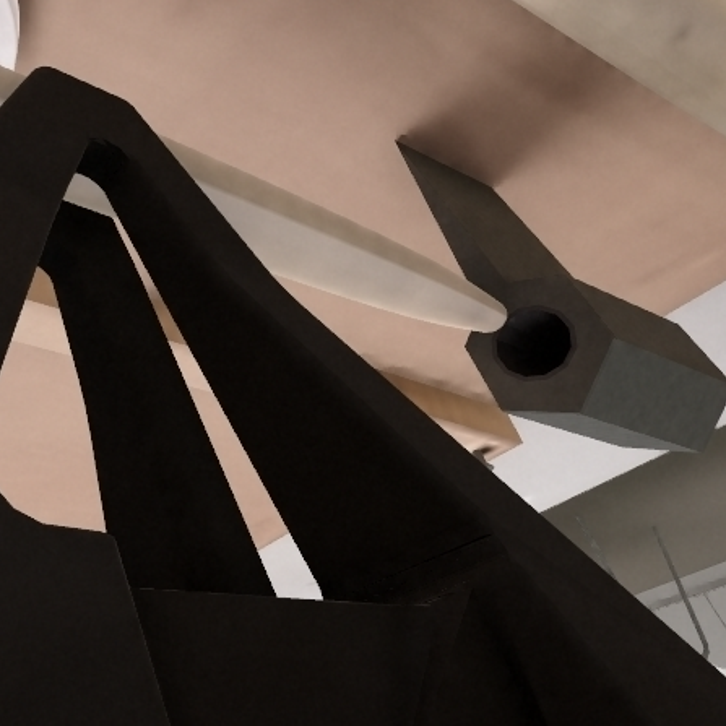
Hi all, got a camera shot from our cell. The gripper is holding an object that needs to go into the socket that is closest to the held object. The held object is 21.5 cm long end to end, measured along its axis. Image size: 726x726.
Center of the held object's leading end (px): [492, 318]
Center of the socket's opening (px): [531, 342]
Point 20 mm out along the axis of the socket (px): [462, 317]
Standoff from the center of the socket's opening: 2.9 mm
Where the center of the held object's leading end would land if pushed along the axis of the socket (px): [501, 321]
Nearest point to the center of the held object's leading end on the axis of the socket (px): [522, 339]

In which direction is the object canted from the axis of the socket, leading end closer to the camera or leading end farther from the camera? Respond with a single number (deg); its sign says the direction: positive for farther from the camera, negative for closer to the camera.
+3

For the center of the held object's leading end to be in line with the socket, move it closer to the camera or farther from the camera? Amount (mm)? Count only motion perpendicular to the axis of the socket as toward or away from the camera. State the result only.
Closer, 7.0 mm
